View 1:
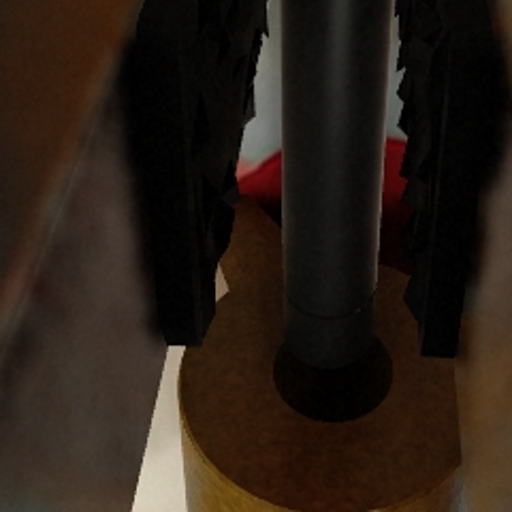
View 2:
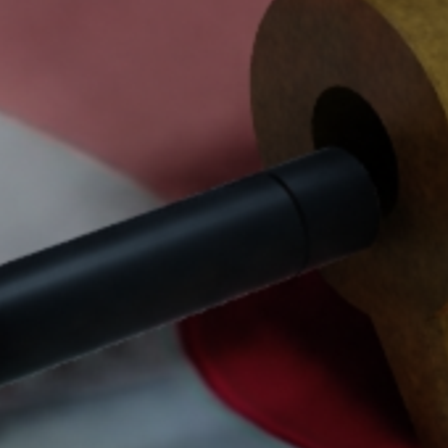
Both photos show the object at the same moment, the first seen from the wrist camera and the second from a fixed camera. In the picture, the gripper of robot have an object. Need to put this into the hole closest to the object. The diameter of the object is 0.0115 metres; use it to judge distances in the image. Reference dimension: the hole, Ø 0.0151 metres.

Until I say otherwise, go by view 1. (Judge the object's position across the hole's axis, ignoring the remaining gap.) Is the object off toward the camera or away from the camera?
away from the camera
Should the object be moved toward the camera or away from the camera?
toward the camera
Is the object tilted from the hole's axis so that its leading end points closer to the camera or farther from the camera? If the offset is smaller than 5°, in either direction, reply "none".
none
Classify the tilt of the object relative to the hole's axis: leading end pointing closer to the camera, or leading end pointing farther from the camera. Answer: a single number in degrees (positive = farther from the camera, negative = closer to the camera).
1.3
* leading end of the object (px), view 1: (328, 333)
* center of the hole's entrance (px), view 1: (333, 369)
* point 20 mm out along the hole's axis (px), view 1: (338, 254)
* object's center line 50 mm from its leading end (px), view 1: (336, 10)
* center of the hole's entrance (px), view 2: (354, 154)
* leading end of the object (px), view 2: (349, 197)
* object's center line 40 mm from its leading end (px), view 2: (34, 313)
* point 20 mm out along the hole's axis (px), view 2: (199, 212)
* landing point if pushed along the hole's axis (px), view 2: (357, 194)
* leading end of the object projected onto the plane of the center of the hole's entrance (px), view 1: (328, 338)
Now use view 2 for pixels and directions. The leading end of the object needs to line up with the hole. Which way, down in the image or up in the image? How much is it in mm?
up, 4.1 mm
